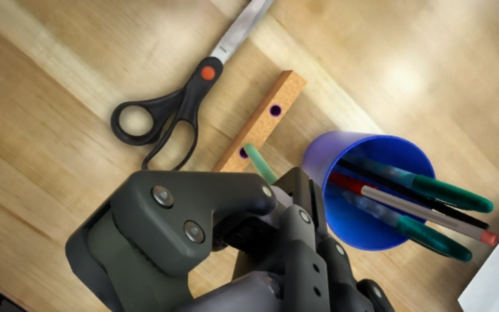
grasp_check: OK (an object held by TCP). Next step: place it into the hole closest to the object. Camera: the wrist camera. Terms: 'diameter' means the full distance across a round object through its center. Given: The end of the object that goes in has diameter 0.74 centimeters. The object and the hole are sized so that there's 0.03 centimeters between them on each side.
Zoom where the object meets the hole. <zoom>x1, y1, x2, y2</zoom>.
<zoom>190, 90, 290, 190</zoom>
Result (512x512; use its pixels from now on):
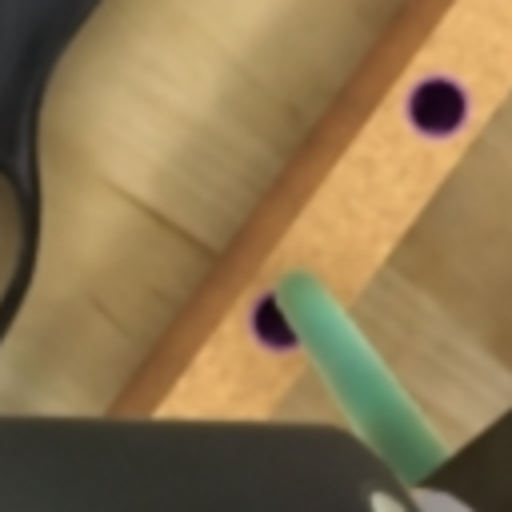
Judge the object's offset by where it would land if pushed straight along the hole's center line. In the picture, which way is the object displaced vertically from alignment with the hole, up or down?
Up
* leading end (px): (297, 291)
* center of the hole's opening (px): (281, 320)
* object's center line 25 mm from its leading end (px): (319, 323)
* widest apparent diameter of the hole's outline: 53 px
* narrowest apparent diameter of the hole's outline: 51 px
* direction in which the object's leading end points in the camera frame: [-0.13, -0.20, 0.97]
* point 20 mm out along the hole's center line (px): (296, 346)
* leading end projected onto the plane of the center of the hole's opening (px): (295, 288)
